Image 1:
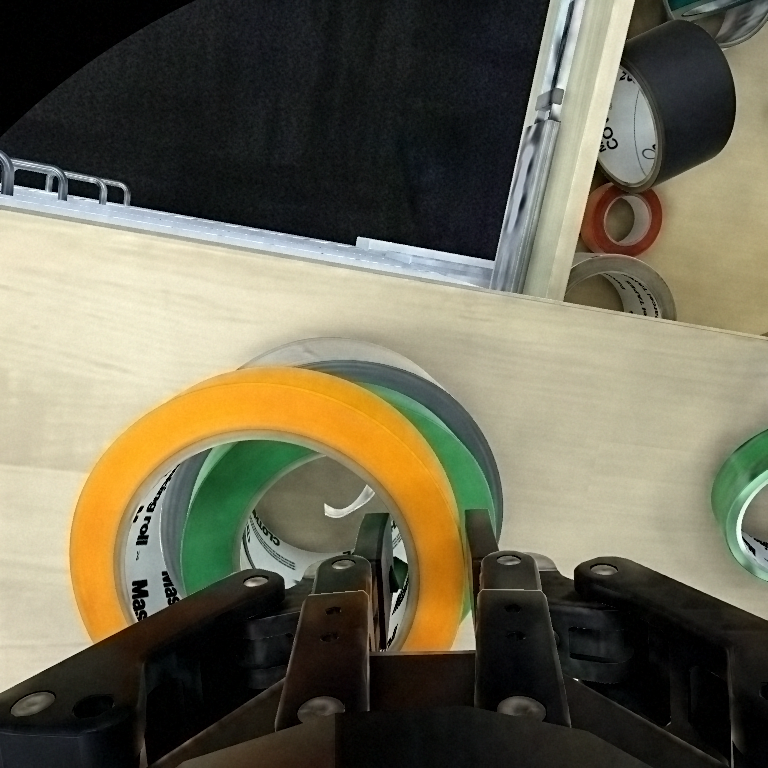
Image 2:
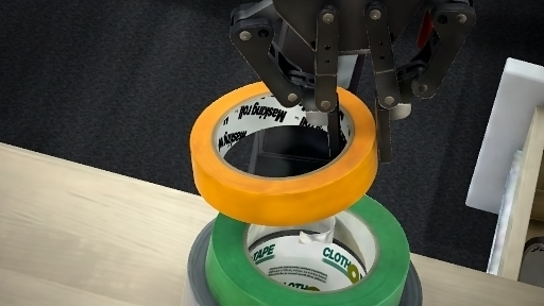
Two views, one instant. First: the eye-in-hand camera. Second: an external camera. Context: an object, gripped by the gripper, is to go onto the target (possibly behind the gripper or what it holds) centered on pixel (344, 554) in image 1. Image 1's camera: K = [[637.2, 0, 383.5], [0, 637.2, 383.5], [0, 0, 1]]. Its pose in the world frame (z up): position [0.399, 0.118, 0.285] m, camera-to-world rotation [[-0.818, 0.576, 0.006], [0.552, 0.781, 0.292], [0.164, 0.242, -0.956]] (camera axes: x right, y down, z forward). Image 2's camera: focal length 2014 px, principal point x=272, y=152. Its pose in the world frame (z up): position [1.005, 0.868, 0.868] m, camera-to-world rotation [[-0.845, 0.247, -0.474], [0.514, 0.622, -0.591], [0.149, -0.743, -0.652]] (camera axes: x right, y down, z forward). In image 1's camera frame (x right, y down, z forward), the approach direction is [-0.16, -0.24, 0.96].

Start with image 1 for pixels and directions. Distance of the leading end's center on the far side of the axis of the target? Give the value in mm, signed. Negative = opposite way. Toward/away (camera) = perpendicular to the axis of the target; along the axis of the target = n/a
-27
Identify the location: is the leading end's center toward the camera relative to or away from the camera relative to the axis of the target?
Toward
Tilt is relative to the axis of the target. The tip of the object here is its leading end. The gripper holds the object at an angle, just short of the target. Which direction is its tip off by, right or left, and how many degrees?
Right, 13 degrees
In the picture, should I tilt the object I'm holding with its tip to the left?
Yes
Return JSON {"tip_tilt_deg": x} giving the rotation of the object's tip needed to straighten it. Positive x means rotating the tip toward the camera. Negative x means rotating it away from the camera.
{"tip_tilt_deg": 3}
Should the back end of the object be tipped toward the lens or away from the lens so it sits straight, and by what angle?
Away from the lens, 3°
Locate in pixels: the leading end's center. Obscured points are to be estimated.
x=283, y=540
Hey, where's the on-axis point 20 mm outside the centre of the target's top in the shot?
x=351, y=583
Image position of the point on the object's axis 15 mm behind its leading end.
x=272, y=564
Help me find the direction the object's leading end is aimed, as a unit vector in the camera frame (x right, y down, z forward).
[0.06, -0.21, 0.98]
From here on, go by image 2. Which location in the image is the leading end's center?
x=285, y=166
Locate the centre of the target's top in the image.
x=311, y=244
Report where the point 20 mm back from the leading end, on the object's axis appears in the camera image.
x=283, y=139
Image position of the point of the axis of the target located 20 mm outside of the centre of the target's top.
x=317, y=219
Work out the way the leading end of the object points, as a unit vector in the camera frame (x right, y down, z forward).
[0.08, 0.78, 0.62]
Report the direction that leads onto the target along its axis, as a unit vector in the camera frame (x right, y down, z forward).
[-0.15, 0.74, 0.65]
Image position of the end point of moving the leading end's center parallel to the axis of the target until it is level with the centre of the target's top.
x=276, y=209
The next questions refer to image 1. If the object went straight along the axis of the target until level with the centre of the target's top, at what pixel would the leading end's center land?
x=282, y=494
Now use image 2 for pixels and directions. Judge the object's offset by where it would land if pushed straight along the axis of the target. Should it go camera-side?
Yes.
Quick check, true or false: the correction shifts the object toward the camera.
True
